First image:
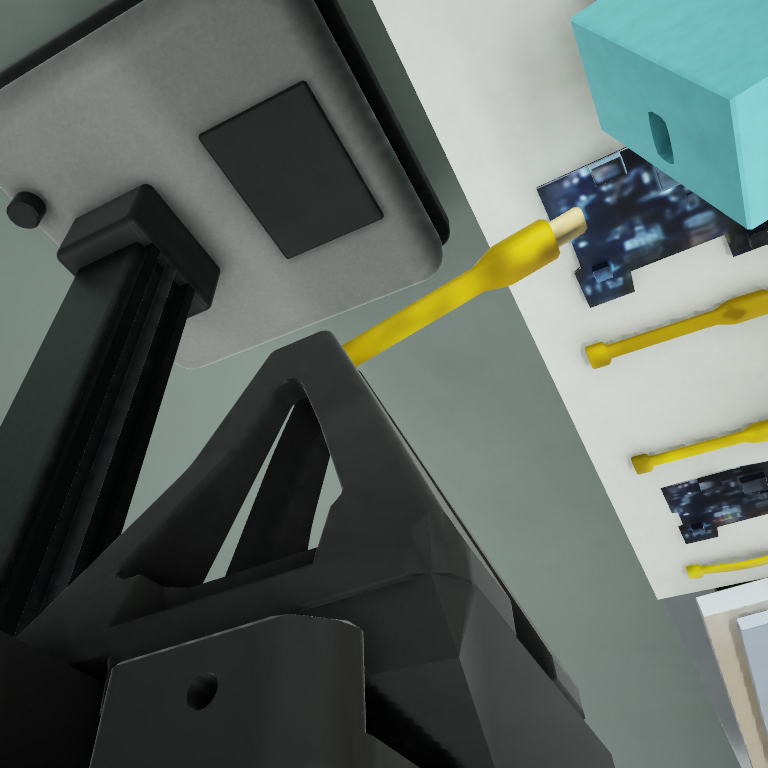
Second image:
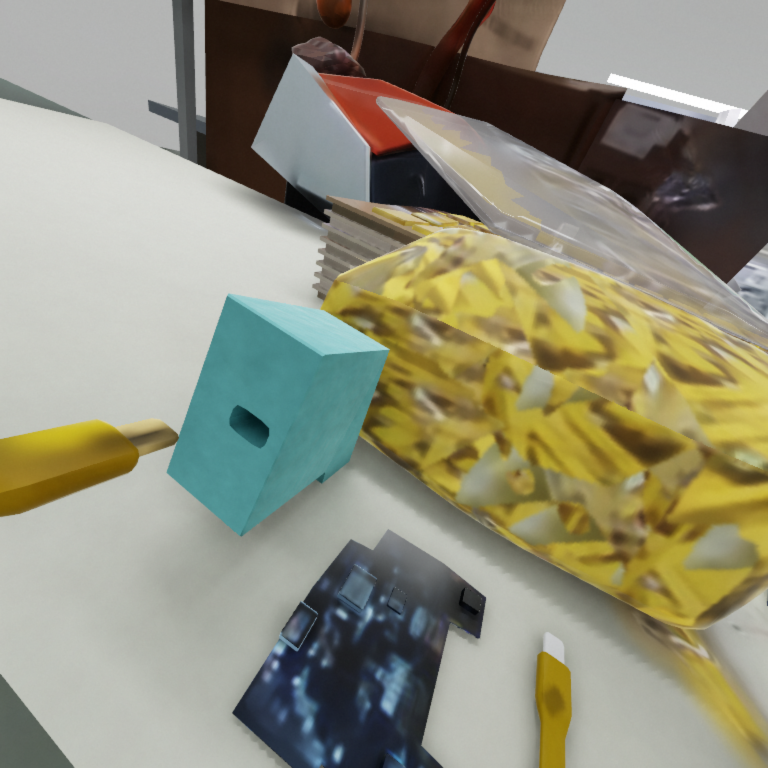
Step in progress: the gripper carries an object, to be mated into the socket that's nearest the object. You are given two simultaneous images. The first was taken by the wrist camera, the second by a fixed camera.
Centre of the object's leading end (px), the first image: [583, 217]
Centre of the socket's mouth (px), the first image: [661, 138]
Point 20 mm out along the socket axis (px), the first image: [575, 191]
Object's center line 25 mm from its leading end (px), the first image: [474, 282]
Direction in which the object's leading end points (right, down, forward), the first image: [0.86, -0.50, -0.11]
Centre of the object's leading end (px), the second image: [167, 430]
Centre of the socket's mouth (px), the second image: [248, 426]
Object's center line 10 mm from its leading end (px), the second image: [94, 451]
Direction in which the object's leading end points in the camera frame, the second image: [0.35, -0.15, 0.93]
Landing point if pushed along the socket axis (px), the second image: [262, 404]
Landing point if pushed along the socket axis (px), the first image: [683, 156]
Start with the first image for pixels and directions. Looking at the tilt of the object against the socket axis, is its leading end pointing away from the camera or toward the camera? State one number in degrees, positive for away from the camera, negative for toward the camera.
-1
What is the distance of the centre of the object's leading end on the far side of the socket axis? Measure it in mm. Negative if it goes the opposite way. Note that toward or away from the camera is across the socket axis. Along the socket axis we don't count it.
-5
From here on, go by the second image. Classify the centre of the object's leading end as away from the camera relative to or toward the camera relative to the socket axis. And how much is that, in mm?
6 mm toward
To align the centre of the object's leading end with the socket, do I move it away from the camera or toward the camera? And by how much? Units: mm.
6 mm away
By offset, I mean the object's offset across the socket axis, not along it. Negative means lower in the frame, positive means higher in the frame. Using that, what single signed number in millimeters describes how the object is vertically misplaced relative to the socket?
+4 mm
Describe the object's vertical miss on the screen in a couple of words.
Too far up
